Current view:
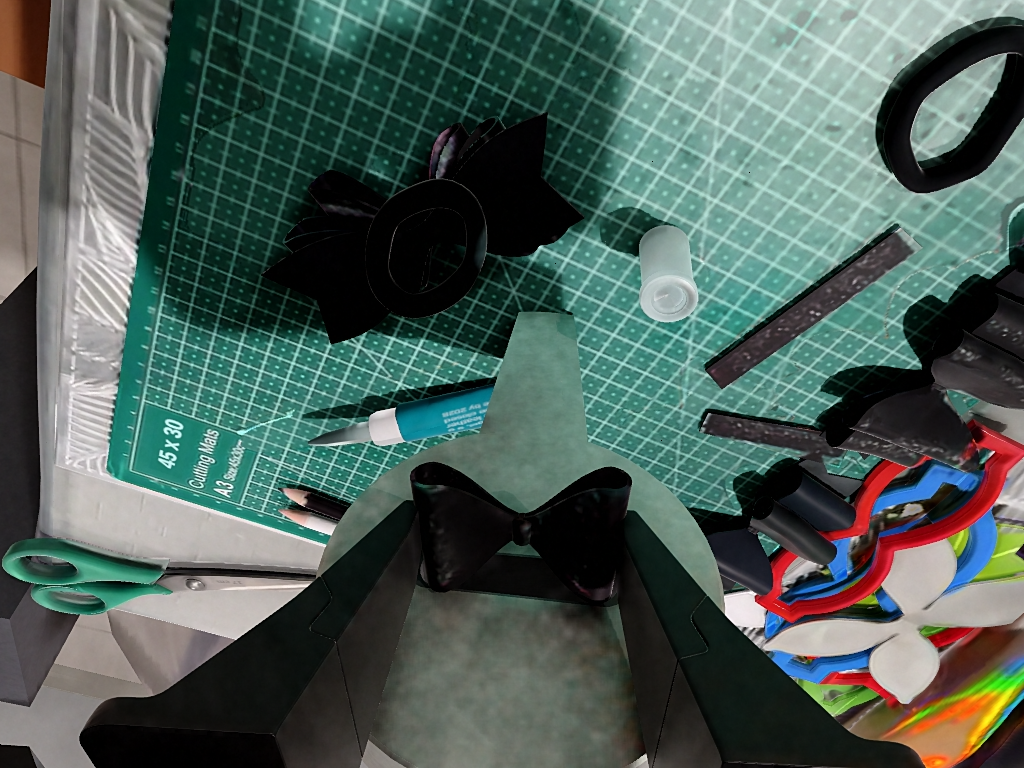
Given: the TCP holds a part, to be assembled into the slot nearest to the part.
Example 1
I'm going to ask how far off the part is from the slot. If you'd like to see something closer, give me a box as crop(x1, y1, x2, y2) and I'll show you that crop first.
crop(400, 370, 740, 710)
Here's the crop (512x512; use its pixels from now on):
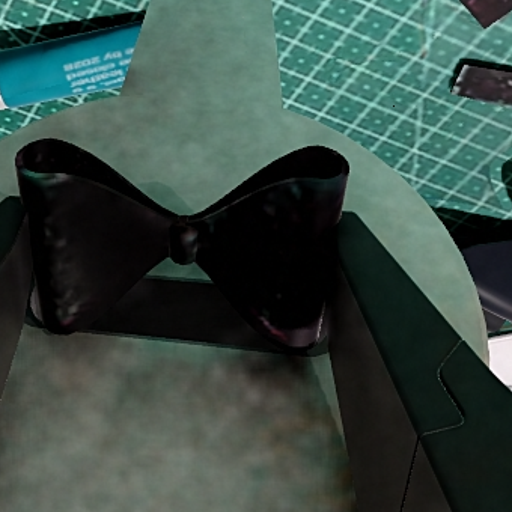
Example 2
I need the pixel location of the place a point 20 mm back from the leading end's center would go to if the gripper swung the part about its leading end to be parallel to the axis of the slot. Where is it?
(179, 253)
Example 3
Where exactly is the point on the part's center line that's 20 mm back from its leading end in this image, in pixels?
(180, 231)
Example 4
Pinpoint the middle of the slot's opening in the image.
(178, 310)
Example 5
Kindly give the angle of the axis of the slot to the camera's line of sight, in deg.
32 degrees
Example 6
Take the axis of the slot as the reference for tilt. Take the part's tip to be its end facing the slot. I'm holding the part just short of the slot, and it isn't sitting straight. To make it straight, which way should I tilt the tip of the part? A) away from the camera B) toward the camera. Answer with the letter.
A
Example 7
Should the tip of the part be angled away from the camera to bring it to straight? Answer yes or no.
yes
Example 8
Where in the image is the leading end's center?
(177, 326)
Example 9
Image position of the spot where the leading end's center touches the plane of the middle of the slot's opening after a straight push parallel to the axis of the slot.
(177, 331)
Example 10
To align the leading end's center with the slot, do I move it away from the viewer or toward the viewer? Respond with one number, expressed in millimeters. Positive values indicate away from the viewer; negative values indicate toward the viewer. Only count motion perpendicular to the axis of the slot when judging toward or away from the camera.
3.8
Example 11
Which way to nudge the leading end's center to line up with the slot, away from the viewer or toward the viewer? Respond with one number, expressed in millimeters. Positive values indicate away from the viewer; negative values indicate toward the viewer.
3.8
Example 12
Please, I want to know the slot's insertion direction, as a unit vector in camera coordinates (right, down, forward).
[-0.01, 0.73, 0.68]
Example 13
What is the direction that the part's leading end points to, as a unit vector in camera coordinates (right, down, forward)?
[-0.01, 0.86, 0.51]
